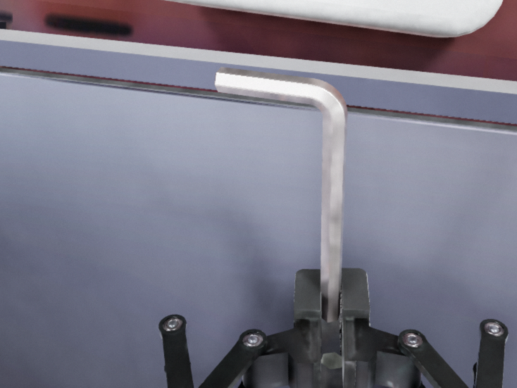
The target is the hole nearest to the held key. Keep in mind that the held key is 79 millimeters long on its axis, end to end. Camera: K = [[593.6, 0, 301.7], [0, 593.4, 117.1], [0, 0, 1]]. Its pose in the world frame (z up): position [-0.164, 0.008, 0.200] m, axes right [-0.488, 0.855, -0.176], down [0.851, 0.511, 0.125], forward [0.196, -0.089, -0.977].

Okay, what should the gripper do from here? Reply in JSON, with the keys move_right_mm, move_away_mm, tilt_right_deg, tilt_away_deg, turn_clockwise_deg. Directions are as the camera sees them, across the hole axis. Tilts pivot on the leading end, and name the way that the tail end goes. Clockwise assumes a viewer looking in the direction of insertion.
{"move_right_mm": 2.2, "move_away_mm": -4.5, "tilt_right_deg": 3, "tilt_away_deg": 12, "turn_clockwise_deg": 0}
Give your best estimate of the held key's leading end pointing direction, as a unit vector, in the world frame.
[0.82, 0.39, -0.41]
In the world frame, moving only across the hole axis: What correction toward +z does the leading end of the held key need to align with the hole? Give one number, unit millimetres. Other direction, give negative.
4
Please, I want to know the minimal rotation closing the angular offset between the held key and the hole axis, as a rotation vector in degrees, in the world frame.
[4, -11, -2]
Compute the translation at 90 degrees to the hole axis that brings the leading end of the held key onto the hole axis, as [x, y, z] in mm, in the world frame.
[-0.2, 2.7, 4.3]
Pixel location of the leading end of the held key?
(330, 315)
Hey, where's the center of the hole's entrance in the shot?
(332, 360)
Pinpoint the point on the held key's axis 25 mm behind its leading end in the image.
(331, 254)
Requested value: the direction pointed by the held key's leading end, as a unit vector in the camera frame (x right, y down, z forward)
[0.01, 0.85, 0.53]
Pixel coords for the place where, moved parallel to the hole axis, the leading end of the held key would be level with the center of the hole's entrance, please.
(326, 348)
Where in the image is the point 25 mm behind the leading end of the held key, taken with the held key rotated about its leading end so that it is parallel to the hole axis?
(337, 243)
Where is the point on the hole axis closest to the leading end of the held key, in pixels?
(336, 326)
